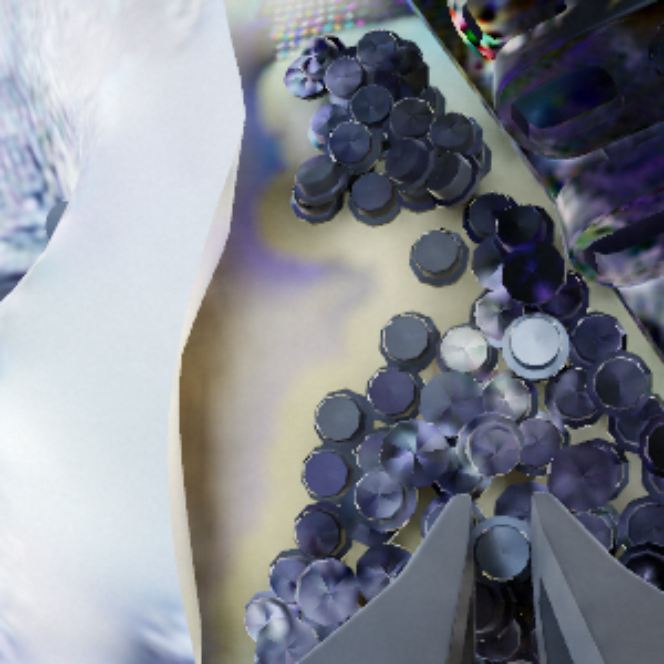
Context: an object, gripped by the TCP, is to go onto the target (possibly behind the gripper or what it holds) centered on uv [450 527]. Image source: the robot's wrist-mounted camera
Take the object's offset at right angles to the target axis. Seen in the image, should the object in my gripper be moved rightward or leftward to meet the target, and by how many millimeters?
Leftward, 10 mm

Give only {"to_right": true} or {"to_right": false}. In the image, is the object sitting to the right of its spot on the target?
{"to_right": true}

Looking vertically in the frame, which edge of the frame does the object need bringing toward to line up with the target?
The top edge
